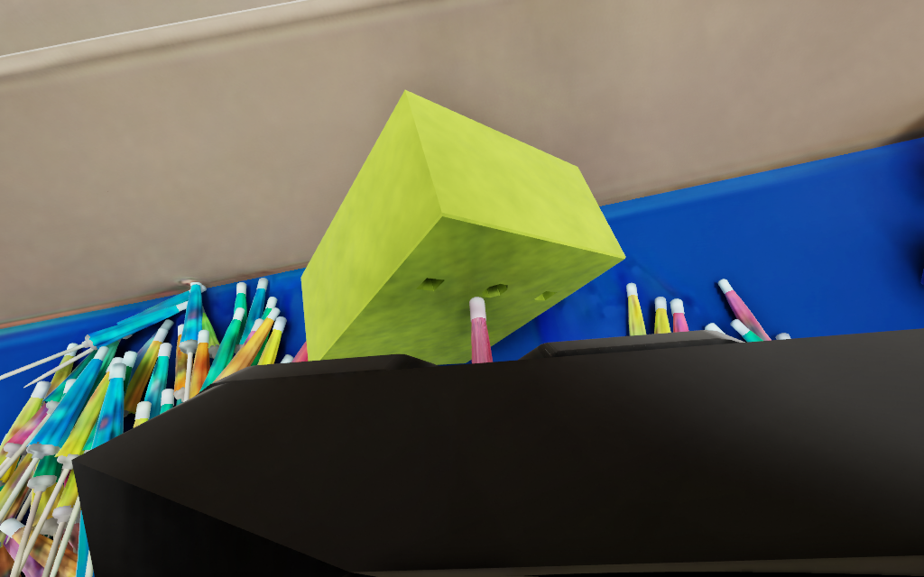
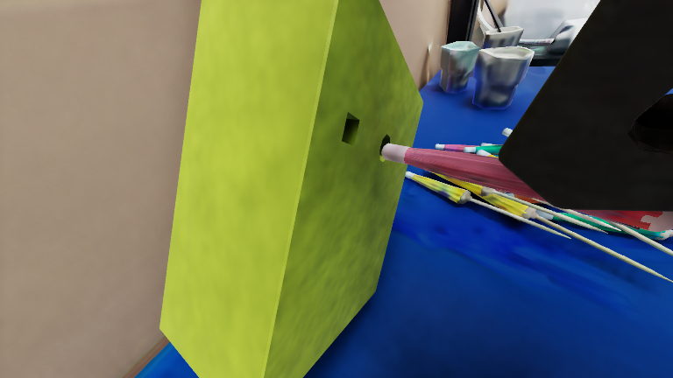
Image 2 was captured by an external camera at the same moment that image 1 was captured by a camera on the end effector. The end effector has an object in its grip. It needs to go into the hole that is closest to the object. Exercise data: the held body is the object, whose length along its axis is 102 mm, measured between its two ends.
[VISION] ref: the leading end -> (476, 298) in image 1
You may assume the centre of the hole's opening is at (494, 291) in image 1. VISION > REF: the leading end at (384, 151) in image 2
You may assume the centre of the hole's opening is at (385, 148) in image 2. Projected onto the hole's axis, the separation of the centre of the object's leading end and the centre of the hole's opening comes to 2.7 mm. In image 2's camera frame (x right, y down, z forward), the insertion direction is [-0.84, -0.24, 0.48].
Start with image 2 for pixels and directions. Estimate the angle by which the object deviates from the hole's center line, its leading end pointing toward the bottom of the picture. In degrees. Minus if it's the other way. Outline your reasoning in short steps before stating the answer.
Leading end at (384, 151)
20 mm back along its center line: (451, 164)
If it were straight, that would be at (454, 162)
The difference has a component of 2.3 px toward the bottom of the picture
At about 3.93 px/mm, that's 2.3 / 3.93 = 0.6 mm
Its rear end leans asin(0.6 / 20) = 2° that way, so its leading end points toward the top of the picture
=> -2
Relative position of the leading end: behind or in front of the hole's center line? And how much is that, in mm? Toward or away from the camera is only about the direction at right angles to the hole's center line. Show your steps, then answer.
Image 2: leading end at (384, 151), hole at (385, 148)
Image 1: leading end at (476, 298), hole at (494, 291)
Let g be the gap along the axis, d the offset away from image 2's camera, and s the offset downward in image 2
s ≈ 0.9 mm
In image 2 it looks -0.1 mm out along the axis: 0.94 g + 0.33 d = -0.1
In image 1 it looks -6.7 mm across the axis (right is positive): 0.74 d - 0.67 s = -6.7
Solving: g = 2.8 mm, d = -8.2 mm
=> 8.2 mm in front
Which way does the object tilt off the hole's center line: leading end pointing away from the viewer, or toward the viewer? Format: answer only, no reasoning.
away
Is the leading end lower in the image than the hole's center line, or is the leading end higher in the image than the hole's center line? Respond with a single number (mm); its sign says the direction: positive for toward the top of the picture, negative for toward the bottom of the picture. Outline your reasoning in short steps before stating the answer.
Leading end at (384, 151), hole at (385, 148)
Gap along the axis ≈ 2.7 mm
Pushed straight in, it lands at (376, 149)
Its miss has a component of 2.7 px toward the bottom of the picture
Scale that way ≈ 3.06 px/mm
Offset = 2.7 / 3.06 = 0.9 mm
=> -0.9
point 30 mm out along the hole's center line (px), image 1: (522, 373)
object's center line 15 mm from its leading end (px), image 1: (480, 339)
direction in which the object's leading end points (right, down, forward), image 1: [-0.06, -0.85, 0.52]
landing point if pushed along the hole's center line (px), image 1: (474, 291)
